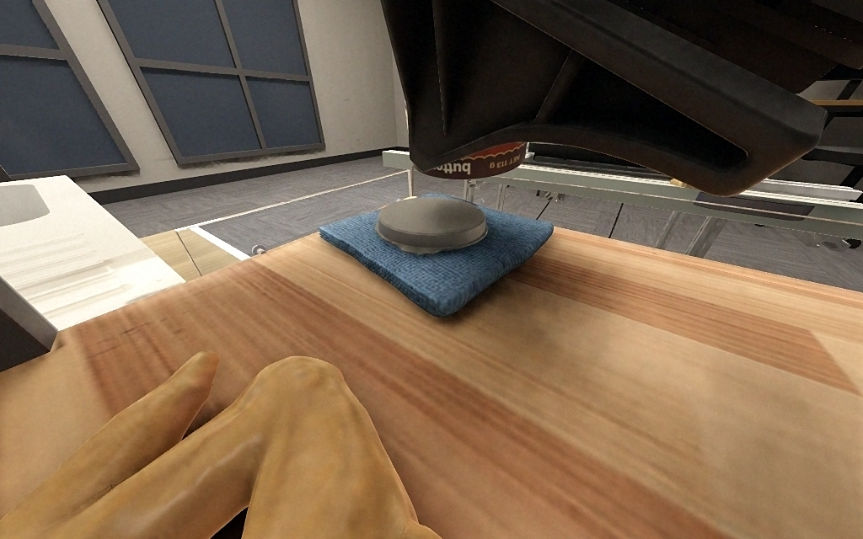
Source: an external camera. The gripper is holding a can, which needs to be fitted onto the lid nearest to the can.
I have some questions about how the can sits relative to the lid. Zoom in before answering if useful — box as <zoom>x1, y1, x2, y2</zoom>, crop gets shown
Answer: <zoom>310, 40, 590, 320</zoom>
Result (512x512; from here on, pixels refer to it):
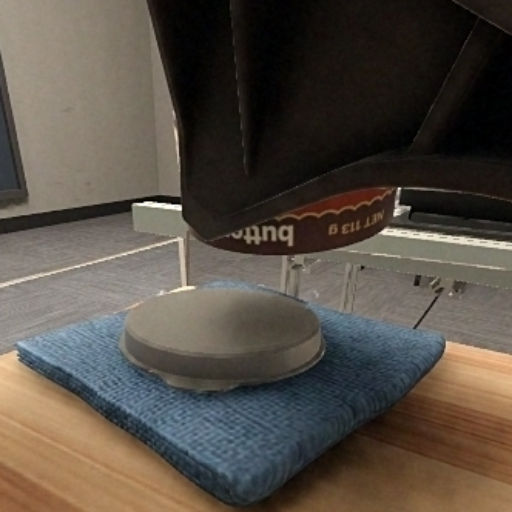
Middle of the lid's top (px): (222, 314)
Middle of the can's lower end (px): (287, 213)
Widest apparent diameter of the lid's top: 198 px
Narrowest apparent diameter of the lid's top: 69 px
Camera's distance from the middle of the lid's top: 15.3 cm
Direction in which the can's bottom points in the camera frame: [0.08, 0.74, 0.67]
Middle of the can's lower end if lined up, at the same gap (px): (223, 222)
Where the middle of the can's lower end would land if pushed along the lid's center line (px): (280, 297)

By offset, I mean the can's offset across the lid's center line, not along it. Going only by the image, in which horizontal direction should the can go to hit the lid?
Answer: Leftward

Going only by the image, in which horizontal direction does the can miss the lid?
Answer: Rightward

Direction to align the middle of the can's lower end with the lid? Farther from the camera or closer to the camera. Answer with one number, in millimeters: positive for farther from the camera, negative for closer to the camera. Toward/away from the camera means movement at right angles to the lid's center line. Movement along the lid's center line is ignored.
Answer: -19.6

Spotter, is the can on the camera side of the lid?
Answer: No

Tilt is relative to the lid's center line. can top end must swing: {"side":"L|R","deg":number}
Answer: {"side":"R","deg":5}

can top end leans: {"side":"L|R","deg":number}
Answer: {"side":"L","deg":5}

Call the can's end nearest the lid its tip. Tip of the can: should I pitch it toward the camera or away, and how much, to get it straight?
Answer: Toward, 10°
